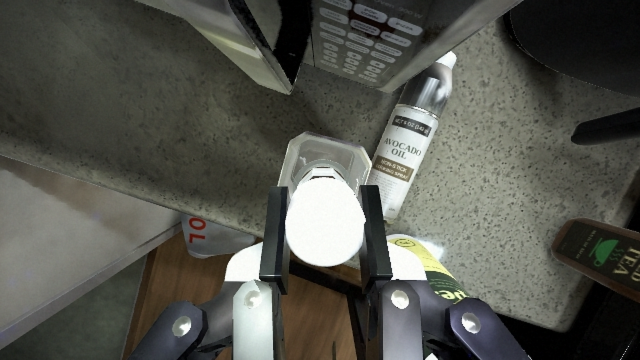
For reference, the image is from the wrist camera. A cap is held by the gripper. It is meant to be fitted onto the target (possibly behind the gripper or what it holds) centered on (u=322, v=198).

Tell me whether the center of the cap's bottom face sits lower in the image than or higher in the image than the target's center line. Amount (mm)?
lower, 4.0 mm
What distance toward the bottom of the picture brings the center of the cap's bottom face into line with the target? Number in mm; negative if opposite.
-4.0
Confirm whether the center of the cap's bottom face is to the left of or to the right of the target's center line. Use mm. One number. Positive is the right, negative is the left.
+0.4
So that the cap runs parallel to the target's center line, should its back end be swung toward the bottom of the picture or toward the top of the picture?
up
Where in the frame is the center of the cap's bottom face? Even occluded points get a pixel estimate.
(323, 212)
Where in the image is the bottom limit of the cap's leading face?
(323, 245)
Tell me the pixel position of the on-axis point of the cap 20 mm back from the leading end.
(325, 230)
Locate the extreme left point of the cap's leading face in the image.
(287, 212)
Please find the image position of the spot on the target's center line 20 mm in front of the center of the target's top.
(323, 210)
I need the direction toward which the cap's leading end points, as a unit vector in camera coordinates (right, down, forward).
[-0.01, -0.22, 0.98]
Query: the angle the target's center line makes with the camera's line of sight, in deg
13°
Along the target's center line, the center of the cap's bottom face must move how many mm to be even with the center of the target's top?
Hard to tell from nearly end-on: probably 3 to 16 mm. A look from the side would settle it.
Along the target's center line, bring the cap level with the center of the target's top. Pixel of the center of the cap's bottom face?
(323, 206)
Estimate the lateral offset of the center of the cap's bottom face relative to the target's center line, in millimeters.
4.1 mm
